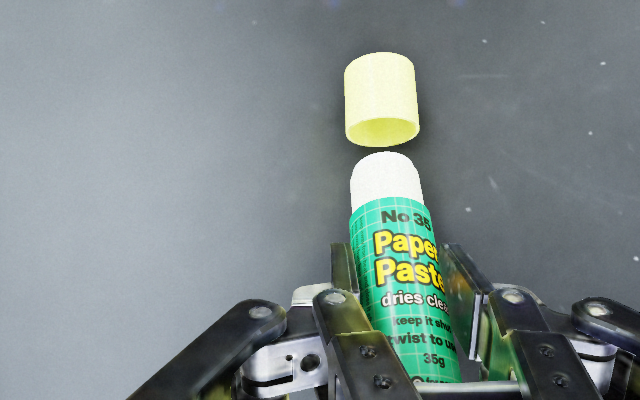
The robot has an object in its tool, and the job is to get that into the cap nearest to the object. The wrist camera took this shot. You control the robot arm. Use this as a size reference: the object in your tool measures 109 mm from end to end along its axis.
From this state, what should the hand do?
Tilt the object's rear end 3.0° left and 21.4° away from the camera, pivoting on its leading end. Move the object 1 mm right and 2 mm away from the camera. Then guide it straight in.
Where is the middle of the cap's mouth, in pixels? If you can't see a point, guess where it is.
[382, 132]
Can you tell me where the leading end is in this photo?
[383, 172]
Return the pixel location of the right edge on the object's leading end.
[414, 169]
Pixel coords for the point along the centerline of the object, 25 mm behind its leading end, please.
[389, 222]
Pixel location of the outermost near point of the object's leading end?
[381, 150]
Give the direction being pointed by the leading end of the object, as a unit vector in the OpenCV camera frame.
[-0.01, -0.78, 0.62]
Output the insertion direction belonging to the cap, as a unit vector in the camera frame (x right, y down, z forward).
[-0.01, -0.96, 0.29]
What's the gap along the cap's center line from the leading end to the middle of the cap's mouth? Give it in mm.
18 mm
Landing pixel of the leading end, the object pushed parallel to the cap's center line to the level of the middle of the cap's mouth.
[380, 130]
